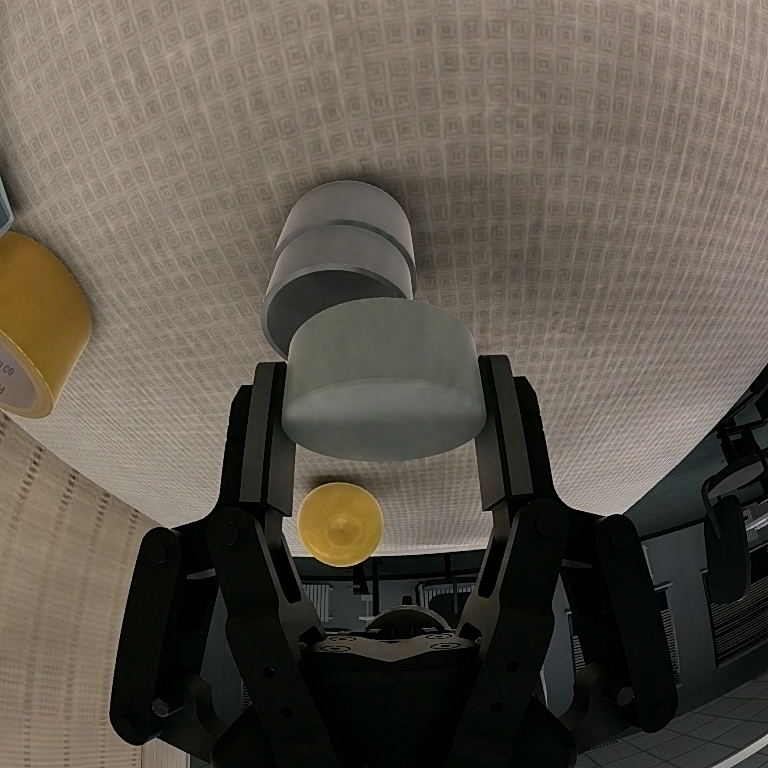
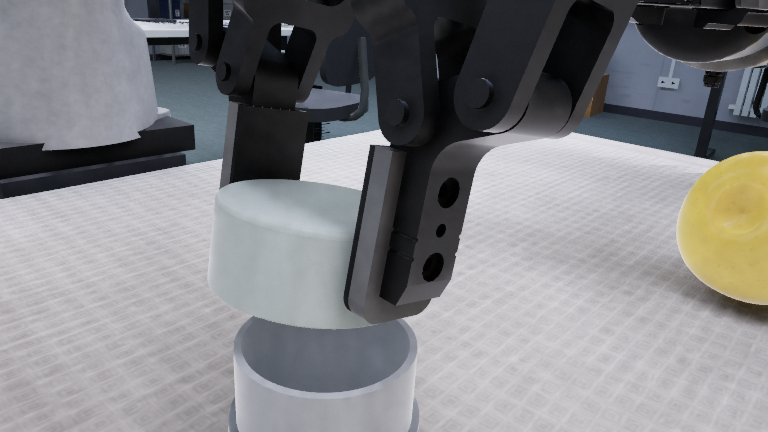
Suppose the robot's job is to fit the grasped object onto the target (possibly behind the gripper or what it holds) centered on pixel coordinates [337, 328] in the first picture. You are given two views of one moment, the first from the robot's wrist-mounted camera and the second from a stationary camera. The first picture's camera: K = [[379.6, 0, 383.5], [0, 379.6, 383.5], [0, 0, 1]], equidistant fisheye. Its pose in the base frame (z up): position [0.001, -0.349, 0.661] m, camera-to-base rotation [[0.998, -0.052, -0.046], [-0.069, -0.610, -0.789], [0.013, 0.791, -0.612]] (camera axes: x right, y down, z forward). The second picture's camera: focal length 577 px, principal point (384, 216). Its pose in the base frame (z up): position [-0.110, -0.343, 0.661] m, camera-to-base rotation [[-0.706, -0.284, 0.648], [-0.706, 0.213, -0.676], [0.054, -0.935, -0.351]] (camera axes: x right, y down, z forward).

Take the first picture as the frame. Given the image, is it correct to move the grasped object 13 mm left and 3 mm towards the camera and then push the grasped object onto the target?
Not yet. Tilt the grasped object's tail end 9 degrees towards the camera, pivoting on its leading end. Then make that move, and push it straight on.
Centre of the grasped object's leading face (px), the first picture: (382, 358)
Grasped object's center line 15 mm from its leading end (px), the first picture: (383, 407)
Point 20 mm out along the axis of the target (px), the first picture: (331, 383)
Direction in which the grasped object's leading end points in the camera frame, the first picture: [-0.02, -0.88, 0.48]
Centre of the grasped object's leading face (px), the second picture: (309, 284)
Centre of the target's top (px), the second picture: (327, 339)
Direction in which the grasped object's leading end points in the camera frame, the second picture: [-0.16, 0.96, 0.24]
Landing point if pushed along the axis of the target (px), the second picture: (309, 313)
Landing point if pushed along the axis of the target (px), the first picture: (382, 336)
